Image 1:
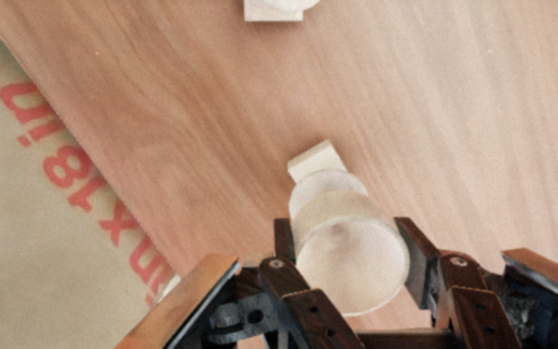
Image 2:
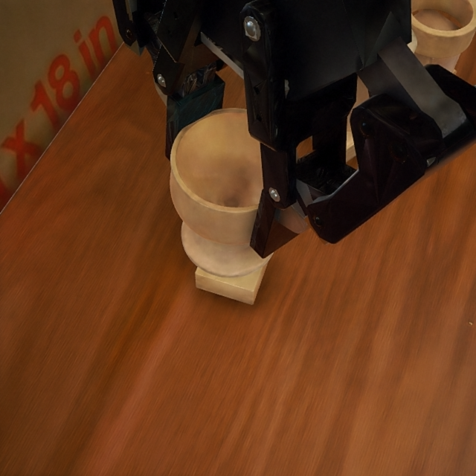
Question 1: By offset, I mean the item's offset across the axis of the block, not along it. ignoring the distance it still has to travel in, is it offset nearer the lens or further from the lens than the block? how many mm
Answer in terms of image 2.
nearer the lens, 3.9 mm

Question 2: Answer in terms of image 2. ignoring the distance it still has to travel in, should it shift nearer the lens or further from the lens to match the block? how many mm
further from the lens, 3.9 mm

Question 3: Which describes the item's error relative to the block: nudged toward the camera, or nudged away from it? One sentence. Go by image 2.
It's nudged toward the camera.

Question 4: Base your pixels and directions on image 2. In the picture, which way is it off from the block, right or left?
left

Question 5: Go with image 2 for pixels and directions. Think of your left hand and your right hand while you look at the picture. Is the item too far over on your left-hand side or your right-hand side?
It's too far over on the left-hand side.
